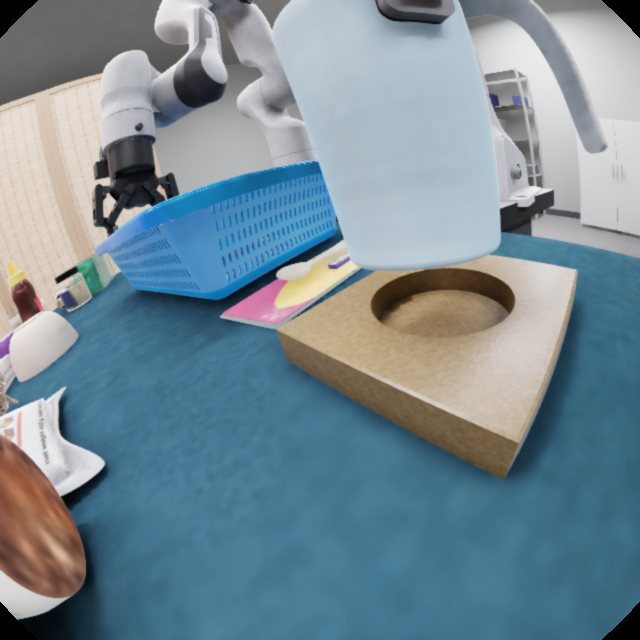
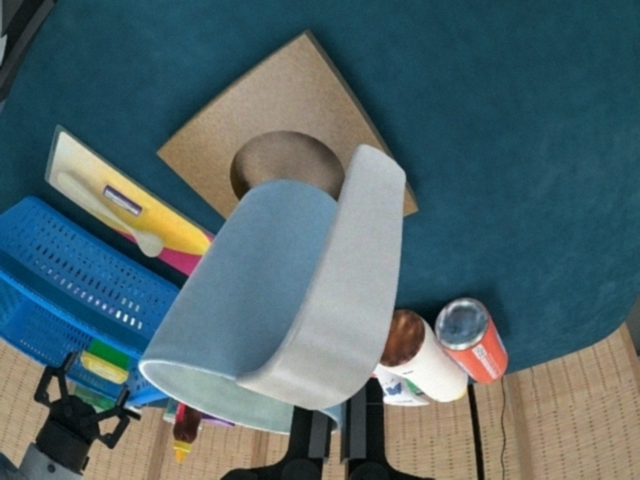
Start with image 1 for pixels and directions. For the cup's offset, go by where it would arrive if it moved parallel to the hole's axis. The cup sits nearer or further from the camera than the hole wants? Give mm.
Nearer, 9.7 mm.
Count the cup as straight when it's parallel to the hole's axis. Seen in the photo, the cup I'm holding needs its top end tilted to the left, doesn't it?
No
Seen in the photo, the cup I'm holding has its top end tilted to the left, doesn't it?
Yes
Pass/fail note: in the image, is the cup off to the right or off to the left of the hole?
Off to the left
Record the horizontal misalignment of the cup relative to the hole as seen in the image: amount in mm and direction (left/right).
5.9 mm left
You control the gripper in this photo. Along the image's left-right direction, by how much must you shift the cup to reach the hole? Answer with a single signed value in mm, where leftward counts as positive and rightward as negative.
-5.9 mm
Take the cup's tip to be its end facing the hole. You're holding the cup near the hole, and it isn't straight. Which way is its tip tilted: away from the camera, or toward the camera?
toward
